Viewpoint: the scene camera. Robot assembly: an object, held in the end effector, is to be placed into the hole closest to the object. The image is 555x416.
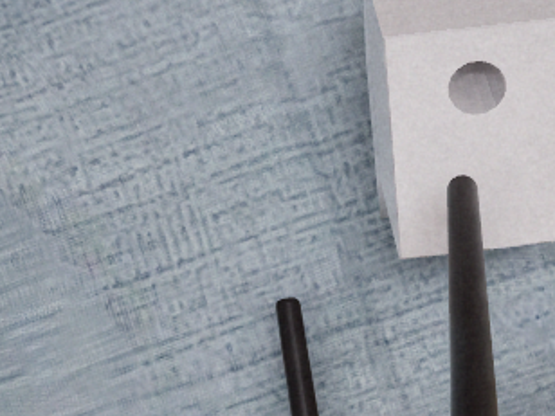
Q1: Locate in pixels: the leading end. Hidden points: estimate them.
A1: (462, 186)
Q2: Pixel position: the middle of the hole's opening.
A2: (477, 87)
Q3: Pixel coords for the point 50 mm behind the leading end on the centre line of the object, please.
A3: (470, 341)
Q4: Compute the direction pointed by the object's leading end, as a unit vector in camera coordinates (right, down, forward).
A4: [-0.01, -0.43, 0.90]
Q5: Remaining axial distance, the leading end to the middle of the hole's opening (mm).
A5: 27.7 mm
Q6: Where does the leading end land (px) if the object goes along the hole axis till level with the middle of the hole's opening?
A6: (437, 105)
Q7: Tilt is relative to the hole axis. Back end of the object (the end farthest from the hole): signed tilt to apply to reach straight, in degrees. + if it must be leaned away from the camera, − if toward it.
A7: 6°
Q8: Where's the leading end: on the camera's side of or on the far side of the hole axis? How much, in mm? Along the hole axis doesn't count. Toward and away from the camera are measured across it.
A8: Far side, 0.7 mm
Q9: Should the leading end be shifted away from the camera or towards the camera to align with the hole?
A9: Towards
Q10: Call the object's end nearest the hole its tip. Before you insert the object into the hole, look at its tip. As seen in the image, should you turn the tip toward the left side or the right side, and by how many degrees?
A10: The left side, 5 degrees
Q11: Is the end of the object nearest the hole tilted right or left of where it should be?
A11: right
